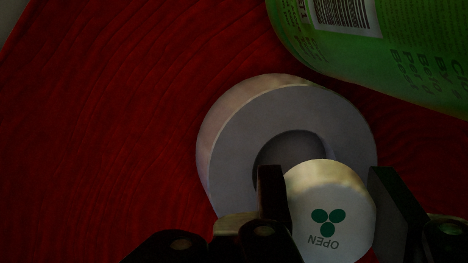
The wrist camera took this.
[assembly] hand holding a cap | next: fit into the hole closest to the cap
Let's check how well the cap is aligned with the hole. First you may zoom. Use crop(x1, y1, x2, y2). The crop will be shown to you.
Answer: crop(210, 70, 400, 260)
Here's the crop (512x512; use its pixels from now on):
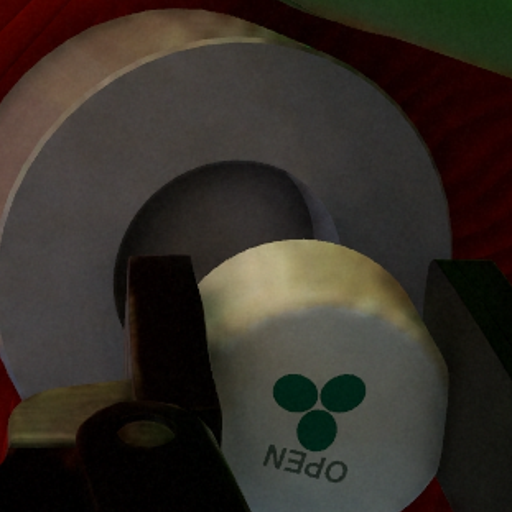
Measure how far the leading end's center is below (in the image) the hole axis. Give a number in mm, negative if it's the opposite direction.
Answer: +2.9
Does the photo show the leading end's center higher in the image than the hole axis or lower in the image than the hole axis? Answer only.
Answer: Lower
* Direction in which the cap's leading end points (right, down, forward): [-0.01, -0.30, 0.95]
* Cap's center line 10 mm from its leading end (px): (306, 393)
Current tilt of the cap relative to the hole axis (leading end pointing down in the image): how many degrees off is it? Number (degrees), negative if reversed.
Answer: -4
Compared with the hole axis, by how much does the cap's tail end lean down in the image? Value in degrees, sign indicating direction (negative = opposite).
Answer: +4
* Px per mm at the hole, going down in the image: 7.3
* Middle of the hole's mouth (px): (229, 275)
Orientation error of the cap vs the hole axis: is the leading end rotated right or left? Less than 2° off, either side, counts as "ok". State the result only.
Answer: Right
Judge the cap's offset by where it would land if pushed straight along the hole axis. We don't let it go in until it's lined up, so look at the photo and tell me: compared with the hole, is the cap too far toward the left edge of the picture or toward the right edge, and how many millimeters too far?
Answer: Toward the right edge, 0.7 mm
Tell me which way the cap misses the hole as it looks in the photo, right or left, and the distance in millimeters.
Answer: Right, 0.7 millimeters
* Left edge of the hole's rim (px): (113, 283)
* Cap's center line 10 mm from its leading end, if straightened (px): (323, 386)
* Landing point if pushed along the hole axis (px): (234, 296)
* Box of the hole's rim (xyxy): [114, 160, 341, 387]
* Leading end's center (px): (293, 355)
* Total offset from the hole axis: 3.0 mm
